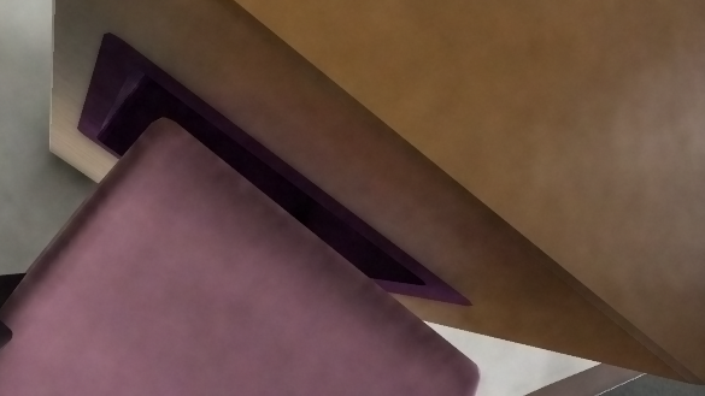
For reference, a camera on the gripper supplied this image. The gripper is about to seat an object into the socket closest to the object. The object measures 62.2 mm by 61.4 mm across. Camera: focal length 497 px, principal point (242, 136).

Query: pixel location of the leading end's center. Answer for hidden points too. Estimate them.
(245, 259)
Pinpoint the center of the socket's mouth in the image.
(228, 197)
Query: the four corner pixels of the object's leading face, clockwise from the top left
(166, 107), (488, 367), (285, 335), (92, 191)
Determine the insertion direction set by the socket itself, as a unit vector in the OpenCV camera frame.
[0.51, -0.79, 0.35]
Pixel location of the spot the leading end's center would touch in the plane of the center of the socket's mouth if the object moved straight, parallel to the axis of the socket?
(273, 211)
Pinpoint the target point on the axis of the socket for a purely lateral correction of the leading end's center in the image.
(201, 240)
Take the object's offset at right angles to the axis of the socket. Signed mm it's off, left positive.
-9.7 mm
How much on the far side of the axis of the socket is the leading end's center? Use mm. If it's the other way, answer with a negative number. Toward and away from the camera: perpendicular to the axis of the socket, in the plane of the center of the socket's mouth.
-9.9
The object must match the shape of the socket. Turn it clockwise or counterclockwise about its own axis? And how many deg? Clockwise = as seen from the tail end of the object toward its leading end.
0°
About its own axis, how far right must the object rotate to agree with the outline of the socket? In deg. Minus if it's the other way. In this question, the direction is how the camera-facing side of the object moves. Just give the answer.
0
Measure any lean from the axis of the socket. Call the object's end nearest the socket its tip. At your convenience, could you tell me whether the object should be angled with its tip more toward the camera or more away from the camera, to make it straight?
Toward
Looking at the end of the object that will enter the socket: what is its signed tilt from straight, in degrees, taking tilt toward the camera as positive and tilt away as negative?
-7°
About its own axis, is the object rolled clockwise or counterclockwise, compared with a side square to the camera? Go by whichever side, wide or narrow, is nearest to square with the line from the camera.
Clockwise
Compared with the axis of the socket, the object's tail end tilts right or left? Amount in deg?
1° left
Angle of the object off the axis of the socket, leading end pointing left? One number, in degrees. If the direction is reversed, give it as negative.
-1
